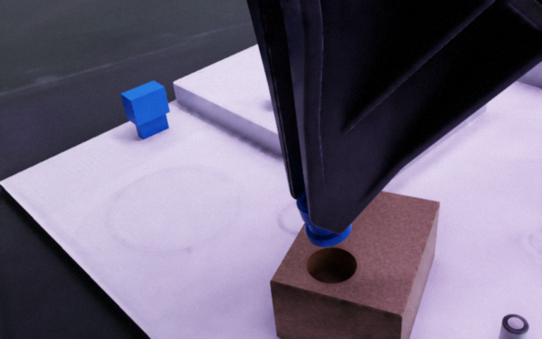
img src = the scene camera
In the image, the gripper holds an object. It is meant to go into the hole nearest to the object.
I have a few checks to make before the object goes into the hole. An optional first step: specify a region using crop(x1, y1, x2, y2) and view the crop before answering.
crop(270, 170, 410, 310)
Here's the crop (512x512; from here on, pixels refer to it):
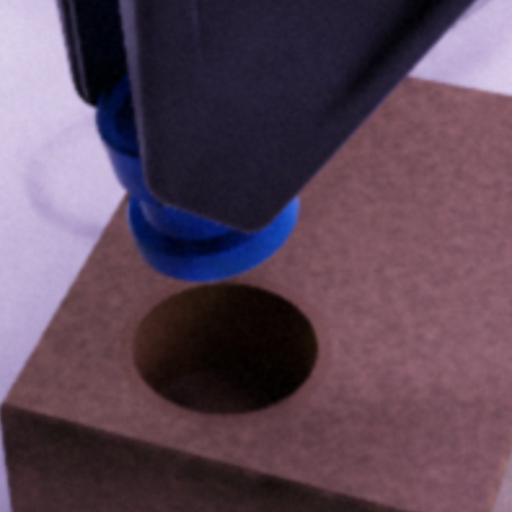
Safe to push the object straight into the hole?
Not yet. Swing the object's top 12 degrees right and 5 degrees away from the camera, pivoting on its leading end. Then guide it straight in.
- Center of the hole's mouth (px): [224, 346]
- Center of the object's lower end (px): [217, 221]
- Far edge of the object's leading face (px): [213, 162]
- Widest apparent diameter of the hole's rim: 186 px
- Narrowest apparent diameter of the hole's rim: 131 px
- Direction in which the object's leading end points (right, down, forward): [0.31, 0.74, 0.60]
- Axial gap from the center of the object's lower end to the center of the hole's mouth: 15.5 mm
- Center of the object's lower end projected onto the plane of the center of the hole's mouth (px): [222, 350]
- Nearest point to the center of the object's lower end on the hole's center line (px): [219, 217]
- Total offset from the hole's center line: 0.5 mm
